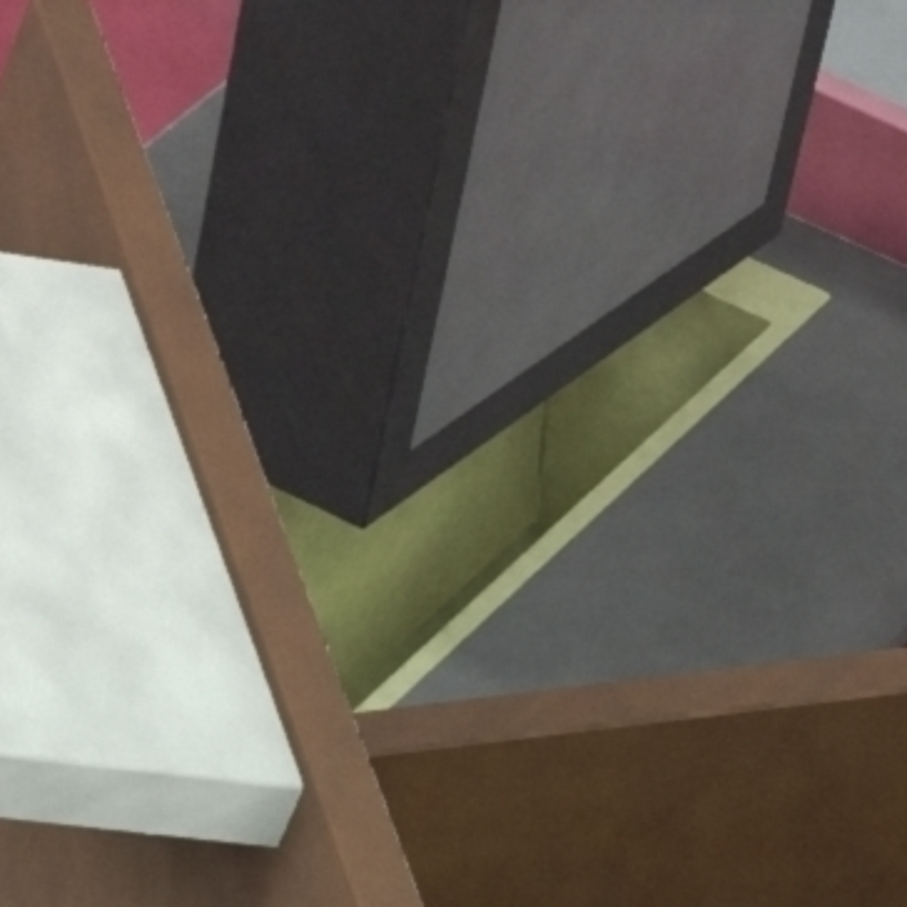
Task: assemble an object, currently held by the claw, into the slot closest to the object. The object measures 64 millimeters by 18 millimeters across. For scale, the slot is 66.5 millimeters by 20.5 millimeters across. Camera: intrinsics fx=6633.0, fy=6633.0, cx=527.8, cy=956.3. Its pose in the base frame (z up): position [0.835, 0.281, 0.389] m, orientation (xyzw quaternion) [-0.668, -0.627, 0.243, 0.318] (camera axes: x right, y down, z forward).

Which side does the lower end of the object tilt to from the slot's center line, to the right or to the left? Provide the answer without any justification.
Left

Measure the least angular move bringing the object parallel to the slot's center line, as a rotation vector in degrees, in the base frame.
[7, 7, 0]
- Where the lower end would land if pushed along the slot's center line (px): (472, 459)
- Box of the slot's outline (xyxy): [90, 227, 773, 749]
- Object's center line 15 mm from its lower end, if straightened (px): (497, 174)

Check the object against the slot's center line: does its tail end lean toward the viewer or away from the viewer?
Away

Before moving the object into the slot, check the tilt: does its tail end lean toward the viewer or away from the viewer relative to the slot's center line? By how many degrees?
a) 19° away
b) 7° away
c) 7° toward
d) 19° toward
b
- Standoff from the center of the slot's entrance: 12.7 mm

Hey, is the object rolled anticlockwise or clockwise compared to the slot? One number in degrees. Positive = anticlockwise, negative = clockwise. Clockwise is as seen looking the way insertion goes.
1
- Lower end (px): (483, 331)
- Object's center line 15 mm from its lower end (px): (519, 163)
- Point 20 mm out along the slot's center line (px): (460, 272)

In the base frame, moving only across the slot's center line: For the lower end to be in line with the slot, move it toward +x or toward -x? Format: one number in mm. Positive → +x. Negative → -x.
2.1

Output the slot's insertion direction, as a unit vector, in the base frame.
[0.00, 0.00, -1.00]

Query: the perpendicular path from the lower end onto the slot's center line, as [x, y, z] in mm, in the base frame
[2.1, -2.5, 0.0]

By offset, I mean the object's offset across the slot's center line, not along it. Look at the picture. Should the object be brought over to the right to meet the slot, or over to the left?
left
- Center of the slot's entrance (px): (443, 476)

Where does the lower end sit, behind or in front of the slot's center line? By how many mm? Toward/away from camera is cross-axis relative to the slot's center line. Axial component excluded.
2.5 mm behind
